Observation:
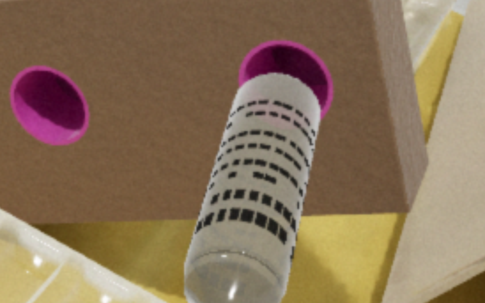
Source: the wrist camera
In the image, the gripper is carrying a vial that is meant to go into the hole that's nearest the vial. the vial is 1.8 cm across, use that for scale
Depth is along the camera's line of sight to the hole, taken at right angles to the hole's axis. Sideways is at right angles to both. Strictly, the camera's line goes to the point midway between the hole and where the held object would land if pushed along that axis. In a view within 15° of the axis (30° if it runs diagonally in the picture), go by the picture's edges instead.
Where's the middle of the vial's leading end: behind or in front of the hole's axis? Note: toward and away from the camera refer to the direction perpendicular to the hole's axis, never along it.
in front
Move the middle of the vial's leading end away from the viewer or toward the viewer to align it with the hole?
away
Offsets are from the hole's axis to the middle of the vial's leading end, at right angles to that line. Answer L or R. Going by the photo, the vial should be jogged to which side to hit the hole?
L
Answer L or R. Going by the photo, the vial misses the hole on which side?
R
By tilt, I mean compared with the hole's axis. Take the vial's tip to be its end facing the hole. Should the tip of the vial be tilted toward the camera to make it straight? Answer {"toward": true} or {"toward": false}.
{"toward": false}
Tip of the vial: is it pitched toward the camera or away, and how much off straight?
Toward, 3.2°
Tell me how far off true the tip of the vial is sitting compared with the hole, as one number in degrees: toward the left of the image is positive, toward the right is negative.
11.7°
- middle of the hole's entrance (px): [285, 85]
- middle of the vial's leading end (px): [277, 106]
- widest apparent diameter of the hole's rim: 88 px
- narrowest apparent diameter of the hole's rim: 77 px
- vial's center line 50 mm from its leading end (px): [234, 279]
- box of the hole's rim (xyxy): [243, 45, 328, 125]
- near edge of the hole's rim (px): [307, 53]
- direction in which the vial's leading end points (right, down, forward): [0.21, -0.66, 0.72]
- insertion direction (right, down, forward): [0.37, -0.52, 0.77]
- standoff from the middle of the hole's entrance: 12.6 mm
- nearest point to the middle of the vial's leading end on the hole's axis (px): [267, 112]
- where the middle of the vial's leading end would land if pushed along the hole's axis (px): [295, 79]
